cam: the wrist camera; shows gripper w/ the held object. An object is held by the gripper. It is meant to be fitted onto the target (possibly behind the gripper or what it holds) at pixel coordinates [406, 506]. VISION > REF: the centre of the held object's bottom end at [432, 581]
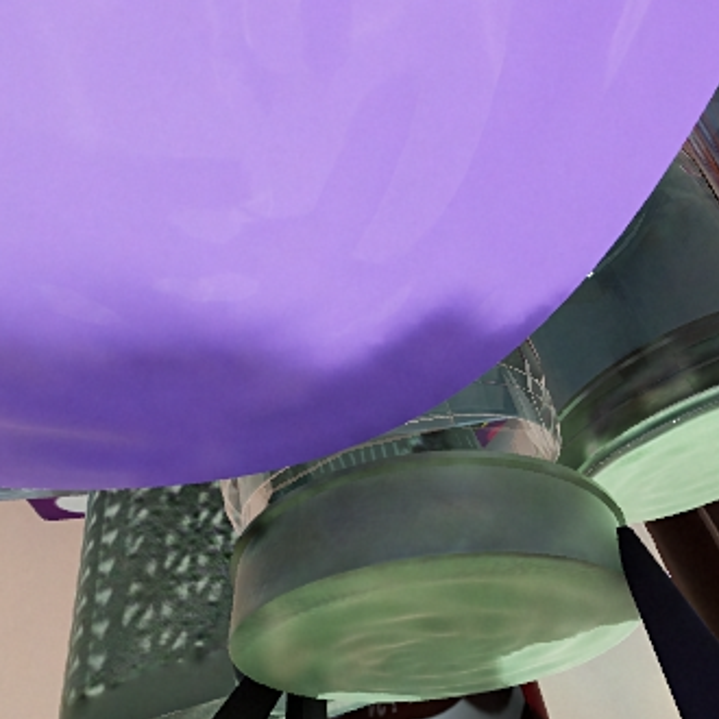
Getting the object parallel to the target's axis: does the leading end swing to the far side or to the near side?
Near side
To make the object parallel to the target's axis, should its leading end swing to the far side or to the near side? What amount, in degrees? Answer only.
18° to the near side
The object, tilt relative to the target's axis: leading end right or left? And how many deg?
8° right
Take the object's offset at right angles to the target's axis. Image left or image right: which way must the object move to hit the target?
Image left
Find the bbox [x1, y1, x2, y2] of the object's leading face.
[232, 451, 625, 645]
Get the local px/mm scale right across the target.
3.6
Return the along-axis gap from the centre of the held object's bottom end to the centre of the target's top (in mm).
22.2
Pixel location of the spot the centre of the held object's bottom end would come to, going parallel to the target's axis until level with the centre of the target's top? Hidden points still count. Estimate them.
[411, 504]
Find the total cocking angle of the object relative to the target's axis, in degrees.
19
